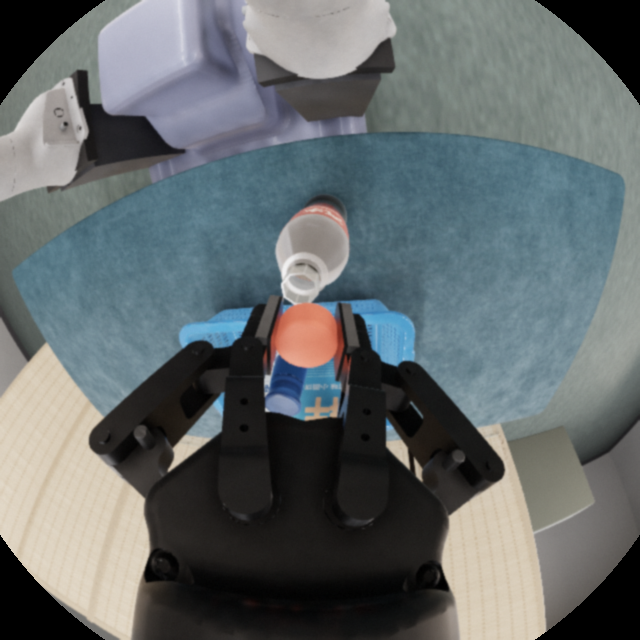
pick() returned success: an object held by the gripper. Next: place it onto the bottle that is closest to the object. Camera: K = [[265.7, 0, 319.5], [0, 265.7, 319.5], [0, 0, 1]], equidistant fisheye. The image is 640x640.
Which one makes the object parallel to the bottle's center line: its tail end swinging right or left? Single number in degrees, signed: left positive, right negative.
4
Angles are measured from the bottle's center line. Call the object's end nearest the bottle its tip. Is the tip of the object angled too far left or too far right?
Too far left
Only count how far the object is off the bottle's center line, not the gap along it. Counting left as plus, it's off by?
-9 mm
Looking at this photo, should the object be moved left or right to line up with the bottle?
It should be moved left.
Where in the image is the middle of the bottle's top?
[299, 289]
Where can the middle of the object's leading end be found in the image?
[307, 325]
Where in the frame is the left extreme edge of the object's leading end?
[280, 320]
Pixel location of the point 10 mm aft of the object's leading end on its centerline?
[306, 338]
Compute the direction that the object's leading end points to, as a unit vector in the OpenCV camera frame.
[0.02, -0.57, 0.82]
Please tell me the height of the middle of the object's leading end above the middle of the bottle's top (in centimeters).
3.4
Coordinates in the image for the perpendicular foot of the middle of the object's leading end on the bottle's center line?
[290, 321]
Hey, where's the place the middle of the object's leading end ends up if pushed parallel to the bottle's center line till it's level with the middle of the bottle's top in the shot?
[314, 293]
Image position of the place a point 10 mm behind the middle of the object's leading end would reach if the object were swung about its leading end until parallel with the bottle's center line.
[305, 337]
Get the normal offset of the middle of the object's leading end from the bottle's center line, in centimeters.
0.9
